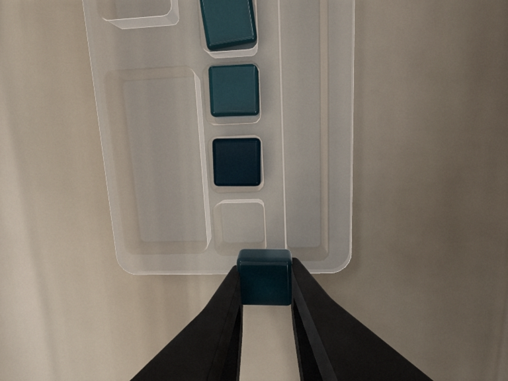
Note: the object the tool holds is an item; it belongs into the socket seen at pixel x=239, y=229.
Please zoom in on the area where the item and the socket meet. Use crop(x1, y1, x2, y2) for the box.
crop(140, 130, 350, 340)
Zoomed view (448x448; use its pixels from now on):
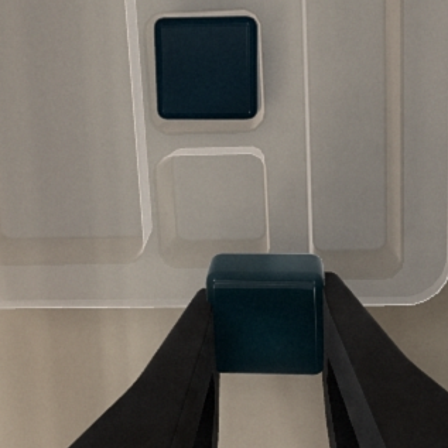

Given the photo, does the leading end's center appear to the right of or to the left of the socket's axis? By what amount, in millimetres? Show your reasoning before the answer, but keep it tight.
Leading end at (268, 297), socket at (212, 211)
Gap along the axis ≈ 8.4 mm
Pushed straight in, it lands at (269, 279)
Its miss has a component of 70.4 px to the right
Scale that way ≈ 5.0 px/mm
Offset = 70.4 / 5.0 = 14.1 mm
Final answer: 14.1 mm right

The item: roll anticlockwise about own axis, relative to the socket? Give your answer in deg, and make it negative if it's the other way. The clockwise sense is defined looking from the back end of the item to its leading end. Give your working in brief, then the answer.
Across its leading end, its midline runs from (214, 297) to (322, 298)
Matched to the socket, that would run from (214, 297) to (322, 297)
So it's rolled about 1° clockwise
Final answer: -1

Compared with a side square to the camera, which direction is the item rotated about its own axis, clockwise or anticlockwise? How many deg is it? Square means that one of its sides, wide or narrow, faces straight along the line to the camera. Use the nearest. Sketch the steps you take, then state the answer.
Across its leading end, its midline runs from (214, 297) to (322, 298)
Square to the camera, that would run from (214, 292) to (322, 303)
So it's rolled about 6° anticlockwise
Final answer: 6° anticlockwise

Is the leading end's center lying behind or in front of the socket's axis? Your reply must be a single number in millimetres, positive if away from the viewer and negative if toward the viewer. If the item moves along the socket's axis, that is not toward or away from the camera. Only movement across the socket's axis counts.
+11.2

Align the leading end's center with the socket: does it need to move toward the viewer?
Yes

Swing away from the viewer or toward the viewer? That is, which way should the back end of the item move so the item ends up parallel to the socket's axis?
Toward

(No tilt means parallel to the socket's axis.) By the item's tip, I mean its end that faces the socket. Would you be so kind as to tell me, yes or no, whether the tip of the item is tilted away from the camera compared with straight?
No
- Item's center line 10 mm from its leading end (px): (265, 330)
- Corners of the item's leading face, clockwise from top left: (211, 249), (321, 249), (322, 344), (218, 342)
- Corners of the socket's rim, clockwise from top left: (153, 156), (265, 152), (270, 266), (161, 267)
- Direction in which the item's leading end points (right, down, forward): [0.09, -0.30, 0.95]
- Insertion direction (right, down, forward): [0.08, -0.17, 0.98]
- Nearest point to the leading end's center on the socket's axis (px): (206, 225)
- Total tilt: 8°
